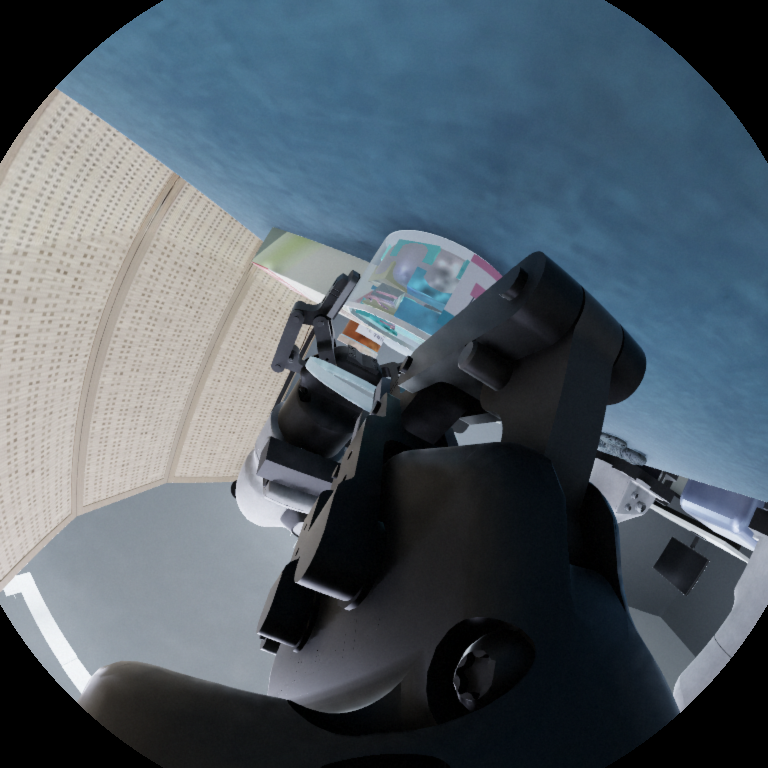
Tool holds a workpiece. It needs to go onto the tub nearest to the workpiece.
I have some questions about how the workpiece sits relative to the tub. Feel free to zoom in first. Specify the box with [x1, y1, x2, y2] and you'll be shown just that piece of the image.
[210, 160, 550, 500]
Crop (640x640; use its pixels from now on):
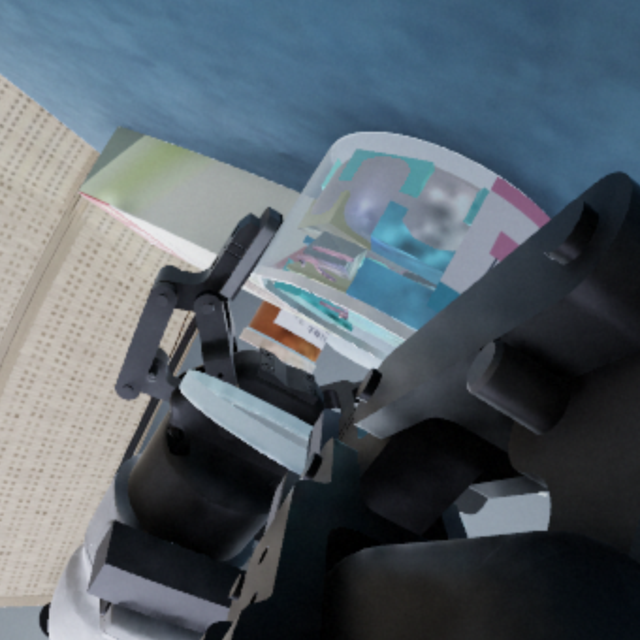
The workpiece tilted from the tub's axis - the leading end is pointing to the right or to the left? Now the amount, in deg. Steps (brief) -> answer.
Leading end at [328, 445]
10 mm back along its center line: [313, 472]
If it were straight, that would be at [314, 472]
The difference has a component of 0.2 px to the left
At about 3.07 px/mm, that's 0.2 / 3.07 = 0.1 mm
Its rear end leans asin(0.1 / 10) = 1° that way, so its leading end points to the right
Answer: 1 deg right
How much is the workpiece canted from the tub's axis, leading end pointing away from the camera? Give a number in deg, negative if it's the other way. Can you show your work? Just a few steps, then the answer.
If it were straight, the workpiece would be seen about 95° from end-on
It's seen about 94° from end-on
Its rear end leans 95 - 94 = 1° nearer to the camera, so its leading end points further from the camera
Answer: 1
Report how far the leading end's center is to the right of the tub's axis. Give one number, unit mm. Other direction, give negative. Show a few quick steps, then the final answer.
Leading end at [328, 445], tub at [377, 345]
Gap along the axis ≈ 37.2 mm
Pushed straight on, it lands at [383, 344]
Its miss has a component of 5.5 px to the right
Scale that way ≈ 3.0 px/mm
Offset = 5.5 / 3.0 = 1.8 mm
Answer: 1.8
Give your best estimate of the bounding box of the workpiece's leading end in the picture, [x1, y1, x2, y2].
[189, 369, 466, 525]
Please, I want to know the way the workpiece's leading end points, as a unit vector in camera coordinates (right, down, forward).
[0.48, -0.87, -0.04]
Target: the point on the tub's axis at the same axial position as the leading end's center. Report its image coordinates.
[325, 440]
